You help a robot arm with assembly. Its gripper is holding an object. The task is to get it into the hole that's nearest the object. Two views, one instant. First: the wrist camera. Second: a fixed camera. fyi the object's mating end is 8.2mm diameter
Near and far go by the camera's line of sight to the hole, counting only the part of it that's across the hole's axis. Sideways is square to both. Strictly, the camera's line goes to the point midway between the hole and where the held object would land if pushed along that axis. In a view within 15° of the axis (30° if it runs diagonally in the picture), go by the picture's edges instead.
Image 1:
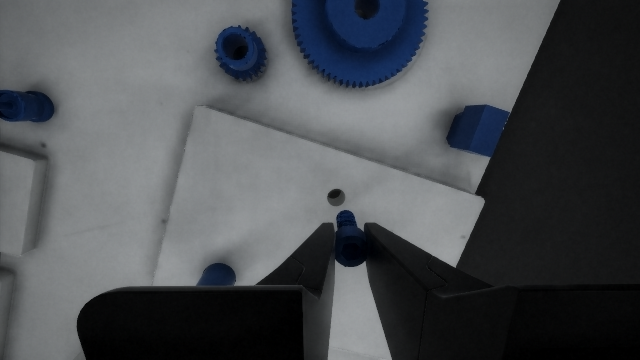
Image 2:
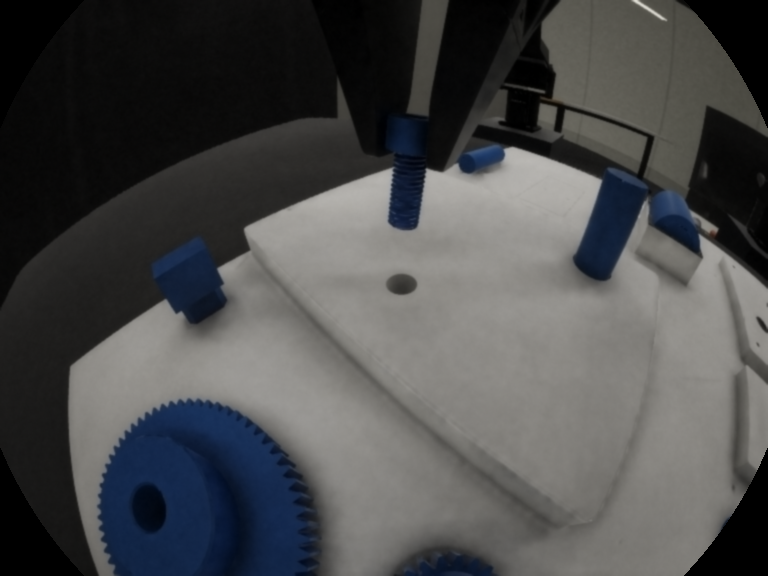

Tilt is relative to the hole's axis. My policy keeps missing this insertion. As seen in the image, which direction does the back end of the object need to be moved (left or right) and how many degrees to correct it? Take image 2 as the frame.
Left, 6 degrees
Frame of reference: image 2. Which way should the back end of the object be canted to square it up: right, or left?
It should be canted left.
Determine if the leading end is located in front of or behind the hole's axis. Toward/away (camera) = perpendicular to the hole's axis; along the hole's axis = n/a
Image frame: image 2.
Behind
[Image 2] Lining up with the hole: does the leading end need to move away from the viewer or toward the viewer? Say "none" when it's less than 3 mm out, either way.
Toward
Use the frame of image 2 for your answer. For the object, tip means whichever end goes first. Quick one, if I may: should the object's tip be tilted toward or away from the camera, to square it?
Away
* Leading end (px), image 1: [345, 217]
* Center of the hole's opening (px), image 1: [336, 197]
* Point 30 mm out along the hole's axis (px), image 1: [346, 218]
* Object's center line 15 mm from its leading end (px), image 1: [348, 233]
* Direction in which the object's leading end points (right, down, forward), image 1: [0.00, -0.29, 0.96]
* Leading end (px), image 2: [403, 223]
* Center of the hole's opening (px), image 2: [401, 283]
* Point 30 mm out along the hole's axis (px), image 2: [401, 186]
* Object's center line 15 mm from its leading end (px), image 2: [409, 170]
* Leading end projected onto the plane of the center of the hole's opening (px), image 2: [402, 272]
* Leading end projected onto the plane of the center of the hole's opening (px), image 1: [339, 206]
